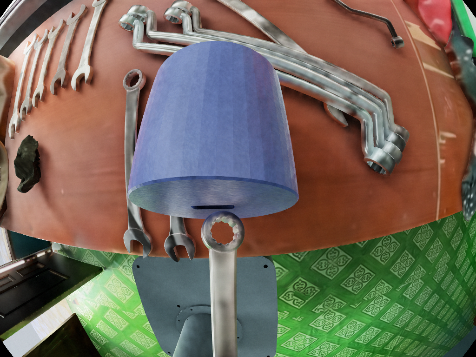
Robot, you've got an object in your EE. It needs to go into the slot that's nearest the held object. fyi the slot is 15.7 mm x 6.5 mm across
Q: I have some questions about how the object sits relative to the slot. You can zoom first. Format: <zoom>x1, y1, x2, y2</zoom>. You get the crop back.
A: <zoom>120, 127, 350, 357</zoom>
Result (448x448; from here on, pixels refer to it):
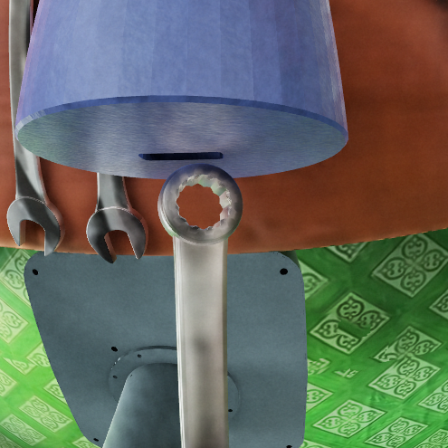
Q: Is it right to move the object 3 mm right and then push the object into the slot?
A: No. That move goes the wrong way. Swing the object's rear end 7° away from the camera, pivoting on its leading end. Turn it 19° counterclockwise, as seen from its rear end. Move the object 3 mm left. Then guide it straight in.
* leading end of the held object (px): [200, 165]
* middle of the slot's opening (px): [181, 156]
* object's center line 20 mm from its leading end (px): [201, 275]
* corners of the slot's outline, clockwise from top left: [135, 153], [222, 151], [224, 158], [145, 160]
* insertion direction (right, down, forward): [-0.02, -0.94, 0.34]
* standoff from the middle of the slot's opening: 2 mm
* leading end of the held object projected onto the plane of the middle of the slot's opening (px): [200, 156]
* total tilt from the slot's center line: 7°
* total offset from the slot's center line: 4 mm
